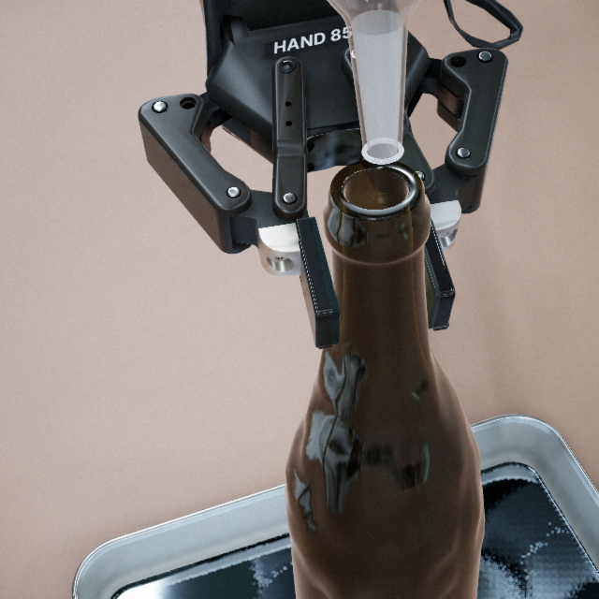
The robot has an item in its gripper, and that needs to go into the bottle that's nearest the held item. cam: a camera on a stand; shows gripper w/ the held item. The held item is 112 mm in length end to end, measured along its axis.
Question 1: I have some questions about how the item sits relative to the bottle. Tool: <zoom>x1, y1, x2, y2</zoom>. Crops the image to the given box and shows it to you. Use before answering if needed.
<zoom>270, 0, 540, 270</zoom>
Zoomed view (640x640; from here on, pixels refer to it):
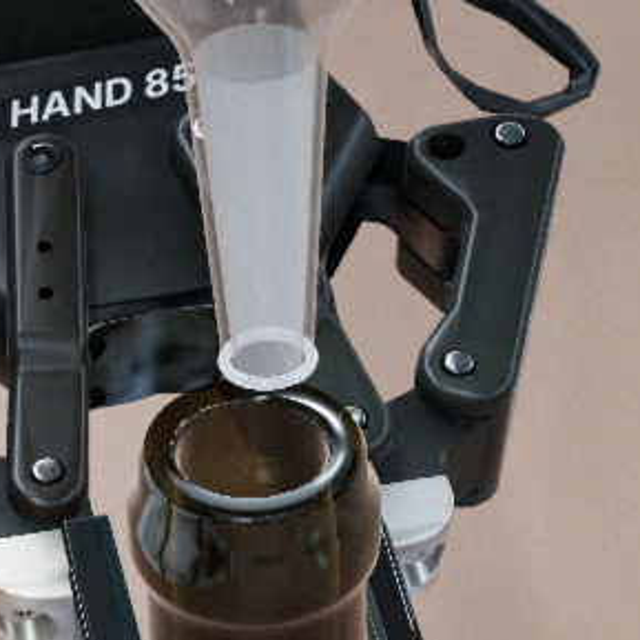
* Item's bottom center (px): (268, 364)
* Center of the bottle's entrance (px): (251, 444)
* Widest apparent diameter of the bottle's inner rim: 158 px
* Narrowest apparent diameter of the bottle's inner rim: 101 px
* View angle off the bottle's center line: 50°
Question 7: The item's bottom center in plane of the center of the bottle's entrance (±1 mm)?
No
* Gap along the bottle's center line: 12.7 mm
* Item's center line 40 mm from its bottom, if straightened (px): (265, 84)
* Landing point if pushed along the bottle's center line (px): (269, 443)
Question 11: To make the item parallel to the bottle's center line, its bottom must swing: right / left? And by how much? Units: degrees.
Left, 1°
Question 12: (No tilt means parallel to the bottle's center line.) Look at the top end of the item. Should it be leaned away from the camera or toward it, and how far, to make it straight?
Toward the camera, 4 degrees
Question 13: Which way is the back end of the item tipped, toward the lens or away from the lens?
Away from the lens
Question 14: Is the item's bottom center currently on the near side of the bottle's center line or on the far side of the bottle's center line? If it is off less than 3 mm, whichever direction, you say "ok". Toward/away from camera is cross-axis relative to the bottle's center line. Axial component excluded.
ok
